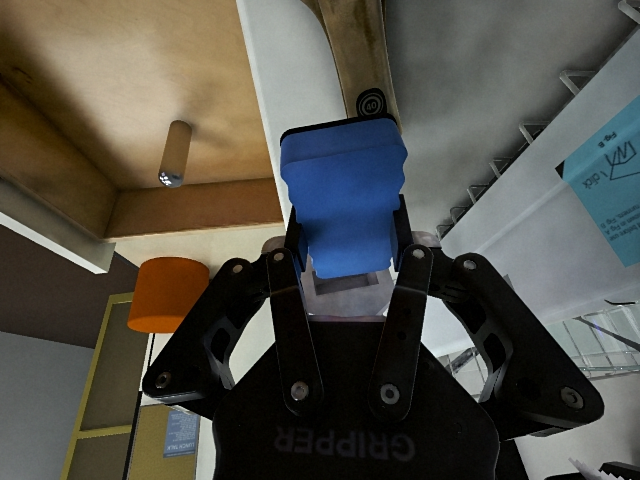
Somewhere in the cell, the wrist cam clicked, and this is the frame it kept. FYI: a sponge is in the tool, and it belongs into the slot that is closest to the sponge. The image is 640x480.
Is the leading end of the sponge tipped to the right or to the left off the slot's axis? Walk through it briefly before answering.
Leading end at (352, 261)
50 mm back along its center line: (347, 220)
If it were straight, that would be at (359, 225)
The difference has a component of 12.0 px to the left
At about 1.76 px/mm, that's 12.0 / 1.76 = 6.8 mm
Its rear end leans asin(6.8 / 50) = 8° that way, so its leading end points to the right
Final answer: right
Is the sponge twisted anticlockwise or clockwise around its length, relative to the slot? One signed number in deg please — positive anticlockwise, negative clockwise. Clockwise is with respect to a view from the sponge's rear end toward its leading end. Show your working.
Across its leading end, its midline runs from (321, 266) to (383, 257)
Matched to the slot, that would run from (321, 269) to (383, 254)
So it's rolled about 5° clockwise
Final answer: -5
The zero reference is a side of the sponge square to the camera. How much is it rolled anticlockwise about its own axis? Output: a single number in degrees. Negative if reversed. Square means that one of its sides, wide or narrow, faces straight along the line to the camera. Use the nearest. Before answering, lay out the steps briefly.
Across its leading end, its midline runs from (321, 266) to (383, 257)
Square to the camera, that would run from (320, 264) to (384, 259)
So it's rolled about 4° anticlockwise
Final answer: 4
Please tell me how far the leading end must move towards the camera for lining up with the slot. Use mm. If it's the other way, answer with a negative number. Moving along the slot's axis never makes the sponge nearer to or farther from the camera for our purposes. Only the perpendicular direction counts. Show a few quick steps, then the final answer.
Leading end at (352, 261), slot at (344, 277)
Gap along the axis ≈ 34.8 mm
Pushed straight in, it lands at (348, 279)
Its miss has a component of 1.0 px nearer to the camera
Scale that way ≈ 1.12 px/mm
Offset = 1.0 / 1.12 = 0.9 mm
Final answer: -0.9
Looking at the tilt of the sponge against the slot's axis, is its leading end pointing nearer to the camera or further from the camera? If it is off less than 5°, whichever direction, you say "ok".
ok
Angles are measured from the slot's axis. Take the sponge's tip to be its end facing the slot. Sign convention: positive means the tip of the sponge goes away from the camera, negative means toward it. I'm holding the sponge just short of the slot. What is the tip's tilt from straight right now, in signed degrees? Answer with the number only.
-3
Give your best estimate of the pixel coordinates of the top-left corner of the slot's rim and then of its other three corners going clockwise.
(311, 271), (372, 260), (379, 283), (316, 295)
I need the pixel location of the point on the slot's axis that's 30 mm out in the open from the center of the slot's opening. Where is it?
(347, 262)
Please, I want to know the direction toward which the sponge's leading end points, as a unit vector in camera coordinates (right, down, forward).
[0.15, 0.55, 0.82]
